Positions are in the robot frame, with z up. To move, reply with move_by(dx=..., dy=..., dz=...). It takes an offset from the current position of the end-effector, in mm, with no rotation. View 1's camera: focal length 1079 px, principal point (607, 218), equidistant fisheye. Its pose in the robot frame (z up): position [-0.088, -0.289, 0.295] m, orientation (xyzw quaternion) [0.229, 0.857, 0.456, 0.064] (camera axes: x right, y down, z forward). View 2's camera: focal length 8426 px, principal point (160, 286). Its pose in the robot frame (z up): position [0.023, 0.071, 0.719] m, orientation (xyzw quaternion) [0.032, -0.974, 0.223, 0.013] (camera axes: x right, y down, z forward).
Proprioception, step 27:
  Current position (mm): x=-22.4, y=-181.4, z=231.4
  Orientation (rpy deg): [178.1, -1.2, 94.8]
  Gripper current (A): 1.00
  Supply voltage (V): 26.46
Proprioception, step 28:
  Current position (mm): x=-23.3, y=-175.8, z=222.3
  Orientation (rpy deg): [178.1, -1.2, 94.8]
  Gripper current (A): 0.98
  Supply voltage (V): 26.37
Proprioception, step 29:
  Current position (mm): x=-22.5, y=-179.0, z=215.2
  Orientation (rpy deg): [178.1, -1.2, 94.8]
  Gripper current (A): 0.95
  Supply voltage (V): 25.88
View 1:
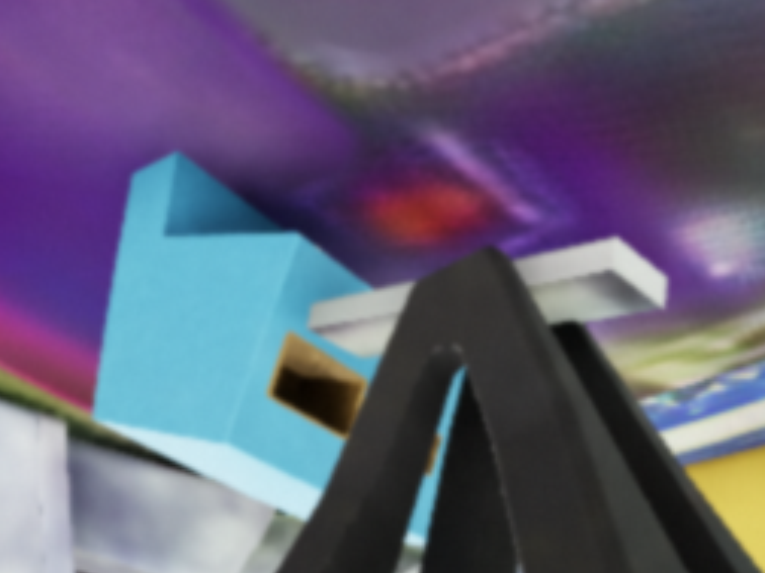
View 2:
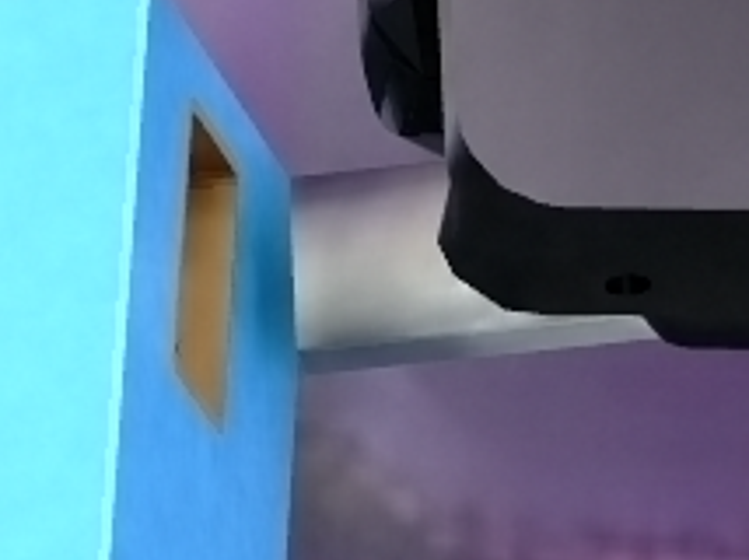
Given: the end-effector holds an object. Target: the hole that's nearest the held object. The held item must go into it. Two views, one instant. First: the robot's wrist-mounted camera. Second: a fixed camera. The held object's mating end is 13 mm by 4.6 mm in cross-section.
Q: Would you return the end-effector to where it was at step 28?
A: move_by(dx=-0.8, dy=3.2, dz=7.1)

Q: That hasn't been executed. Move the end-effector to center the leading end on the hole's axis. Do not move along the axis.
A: move_by(dx=3.0, dy=3.0, dz=8.1)
